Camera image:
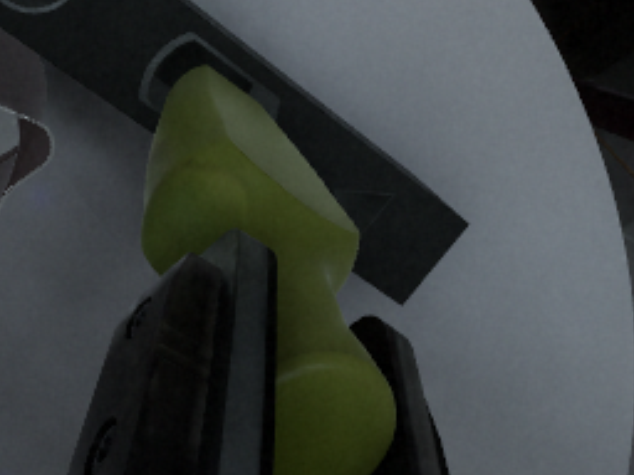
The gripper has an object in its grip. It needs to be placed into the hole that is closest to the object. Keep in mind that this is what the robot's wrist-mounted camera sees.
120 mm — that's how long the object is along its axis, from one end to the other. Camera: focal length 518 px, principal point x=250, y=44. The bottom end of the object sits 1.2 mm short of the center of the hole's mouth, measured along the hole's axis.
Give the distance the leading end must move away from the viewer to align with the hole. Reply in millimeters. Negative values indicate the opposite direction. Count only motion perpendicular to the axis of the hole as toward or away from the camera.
-3.7
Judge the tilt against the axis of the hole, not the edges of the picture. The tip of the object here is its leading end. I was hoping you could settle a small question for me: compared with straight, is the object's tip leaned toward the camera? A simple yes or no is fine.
Yes
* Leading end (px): x=214, y=109
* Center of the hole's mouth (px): x=210, y=99
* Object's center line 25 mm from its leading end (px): x=222, y=137
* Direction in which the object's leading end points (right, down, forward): [-0.17, -0.20, 0.96]
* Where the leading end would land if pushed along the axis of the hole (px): x=213, y=108
